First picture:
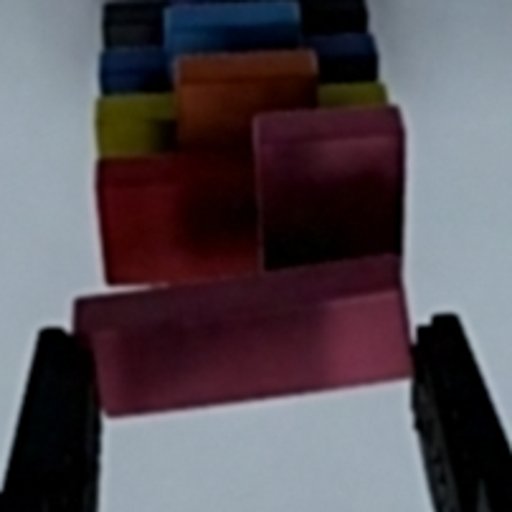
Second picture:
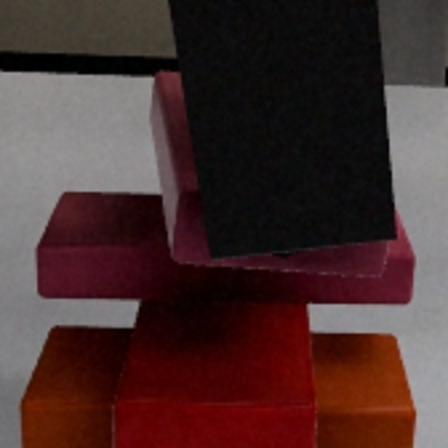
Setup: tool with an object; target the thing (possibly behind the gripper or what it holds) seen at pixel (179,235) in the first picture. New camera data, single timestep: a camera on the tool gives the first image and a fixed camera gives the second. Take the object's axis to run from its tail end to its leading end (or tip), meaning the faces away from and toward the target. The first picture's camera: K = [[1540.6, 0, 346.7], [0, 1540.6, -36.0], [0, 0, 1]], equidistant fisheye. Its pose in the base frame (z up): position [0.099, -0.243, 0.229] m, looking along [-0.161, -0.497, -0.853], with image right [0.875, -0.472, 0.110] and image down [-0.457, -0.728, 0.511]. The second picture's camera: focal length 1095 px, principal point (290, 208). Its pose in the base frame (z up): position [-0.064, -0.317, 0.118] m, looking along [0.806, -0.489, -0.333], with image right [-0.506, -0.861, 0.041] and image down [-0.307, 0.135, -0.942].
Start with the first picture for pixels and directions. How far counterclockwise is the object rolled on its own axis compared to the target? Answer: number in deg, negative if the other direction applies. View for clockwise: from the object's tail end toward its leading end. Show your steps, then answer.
Across its leading end, its midline runs from (89, 340) to (405, 297)
Matched to the target, that would run from (85, 325) to (406, 312)
So it's rolled about 9° counterclockwise
Answer: 9

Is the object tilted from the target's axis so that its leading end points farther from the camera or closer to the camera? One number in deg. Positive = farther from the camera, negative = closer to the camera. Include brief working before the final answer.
Leading end at (245, 320)
10 mm back along its center line: (249, 379)
If it were straight, that would be at (250, 373)
The difference has a component of 5.8 px farther from the camera
At about 5.33 px/mm, that's 5.8 / 5.33 = 1.1 mm
Its tail end leans asin(1.1 / 10) = 6° that way, so its leading end points closer to the camera
Answer: -6

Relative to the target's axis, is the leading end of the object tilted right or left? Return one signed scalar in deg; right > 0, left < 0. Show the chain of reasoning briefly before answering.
Leading end at (245, 320)
10 mm back along its center line: (249, 379)
If it were straight, that would be at (250, 373)
The difference has a component of 1.4 px left
At about 7.77 px/mm, that's 1.4 / 7.77 = 0.2 mm
Its tail end leans asin(0.2 / 10) = 1° that way, so its leading end points right
Answer: 1

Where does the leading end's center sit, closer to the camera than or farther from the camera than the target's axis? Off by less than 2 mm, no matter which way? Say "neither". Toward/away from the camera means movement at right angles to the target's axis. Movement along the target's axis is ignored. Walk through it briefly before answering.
The first picture: leading end at (245, 320), target at (179, 235)
The second picture: leading end at (248, 189), target at (219, 350)
Let g be the gap along the axis, d the offset away from the first picture's camera, and s the offset to the right in the first picture
s ≈ 8.3 mm
In the first picture it looks 11.6 mm out along the axis: 0.65 g + 0.76 d - 0.02 s = 11.6
In the second picture it looks 17.2 mm out along the axis: 0.89 g - 0.01 d + 0.45 s = 17.2
Solving: g = 15.2 mm, d = 2.5 mm
Answer: farther
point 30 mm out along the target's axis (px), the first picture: (186, 391)
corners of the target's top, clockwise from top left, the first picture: (91, 184), (261, 176), (263, 284), (103, 291)
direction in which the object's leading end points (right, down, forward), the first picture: [-0.09, -0.60, 0.79]
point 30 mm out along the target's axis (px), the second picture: (225, 68)
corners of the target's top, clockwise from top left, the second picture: (136, 302), (310, 307), (319, 409), (108, 403)
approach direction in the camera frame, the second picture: [-0.04, 0.94, 0.33]
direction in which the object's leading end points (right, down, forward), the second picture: [-0.15, 0.93, 0.34]
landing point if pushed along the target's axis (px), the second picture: (244, 317)
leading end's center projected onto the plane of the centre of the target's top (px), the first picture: (239, 246)
